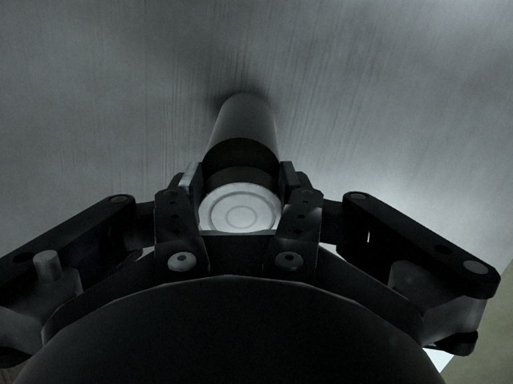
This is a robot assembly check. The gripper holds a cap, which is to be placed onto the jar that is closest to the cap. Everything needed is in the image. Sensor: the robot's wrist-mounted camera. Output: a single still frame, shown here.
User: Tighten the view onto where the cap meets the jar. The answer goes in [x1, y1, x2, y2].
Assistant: [130, 90, 340, 300]
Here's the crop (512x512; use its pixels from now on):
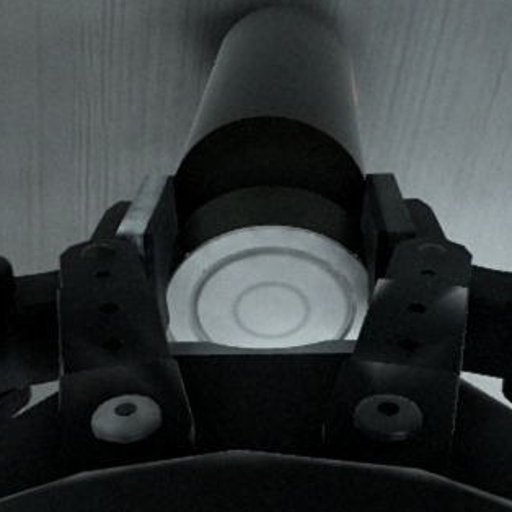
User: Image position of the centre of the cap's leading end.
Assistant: (271, 267)
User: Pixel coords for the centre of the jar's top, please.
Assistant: (269, 210)
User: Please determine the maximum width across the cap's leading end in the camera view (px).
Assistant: 200 px
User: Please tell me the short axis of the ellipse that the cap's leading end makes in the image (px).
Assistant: 152 px
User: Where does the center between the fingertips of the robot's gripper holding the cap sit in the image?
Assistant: (271, 211)
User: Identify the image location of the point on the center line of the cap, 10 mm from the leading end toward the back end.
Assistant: (271, 301)
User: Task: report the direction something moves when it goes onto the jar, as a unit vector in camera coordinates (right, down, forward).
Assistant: [0.02, -0.50, 0.86]
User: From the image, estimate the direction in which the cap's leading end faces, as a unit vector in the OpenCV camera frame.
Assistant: [-0.04, -0.64, 0.77]
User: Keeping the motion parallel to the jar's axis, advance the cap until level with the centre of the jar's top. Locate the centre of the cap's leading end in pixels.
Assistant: (272, 254)
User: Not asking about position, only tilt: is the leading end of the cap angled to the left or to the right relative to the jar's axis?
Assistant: left
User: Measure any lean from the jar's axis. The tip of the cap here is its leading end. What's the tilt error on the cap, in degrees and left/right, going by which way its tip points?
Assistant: 4° left
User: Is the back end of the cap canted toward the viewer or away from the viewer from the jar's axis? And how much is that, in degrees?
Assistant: away, 9 deg
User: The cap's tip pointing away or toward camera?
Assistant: toward
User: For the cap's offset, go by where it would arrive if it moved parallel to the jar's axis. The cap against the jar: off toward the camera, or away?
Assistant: away
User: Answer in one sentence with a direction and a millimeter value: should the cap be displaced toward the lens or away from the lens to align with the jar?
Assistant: It should be displaced 10.2 mm toward the lens.
